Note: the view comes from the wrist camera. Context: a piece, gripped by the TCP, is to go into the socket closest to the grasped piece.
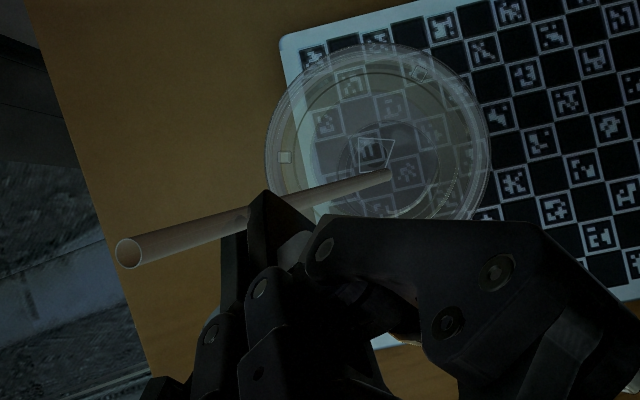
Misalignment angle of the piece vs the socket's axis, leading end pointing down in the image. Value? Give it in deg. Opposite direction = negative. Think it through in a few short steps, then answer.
Leading end at (385, 174)
50 mm back along its center line: (352, 184)
If it were straight, that would be at (376, 169)
The difference has a component of 14.9 px down in the image
At about 2.67 px/mm, that's 14.9 / 2.67 = 5.6 mm
Its back end leans asin(5.6 / 50) = 6° that way, so its leading end points up in the image
So: -6
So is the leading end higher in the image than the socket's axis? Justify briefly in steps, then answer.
Leading end at (385, 174), socket at (374, 151)
Gap along the axis ≈ 2.7 mm
Pushed straight in, it lands at (386, 174)
Its miss has a component of 23.3 px down in the image
Scale that way ≈ 2.26 px/mm
Offset = 23.3 / 2.26 = 10.3 mm
So: no
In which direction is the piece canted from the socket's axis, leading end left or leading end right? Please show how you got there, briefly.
Leading end at (385, 174)
50 mm back along its center line: (352, 184)
If it were straight, that would be at (376, 169)
The difference has a component of 23.7 px left
At about 2.66 px/mm, that's 23.7 / 2.66 = 8.9 mm
Its back end leans asin(8.9 / 50) = 10° that way, so its leading end points right
So: right
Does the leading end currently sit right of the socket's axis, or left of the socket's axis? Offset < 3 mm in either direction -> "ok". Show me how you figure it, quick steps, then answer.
Leading end at (385, 174), socket at (374, 151)
Gap along the axis ≈ 2.7 mm
Pushed straight in, it lands at (386, 174)
Its miss has a component of 11.7 px right
Scale that way ≈ 2.26 px/mm
Offset = 11.7 / 2.26 = 5.2 mm
So: right
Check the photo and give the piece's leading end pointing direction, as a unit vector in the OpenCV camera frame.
[0.33, -0.11, 0.94]
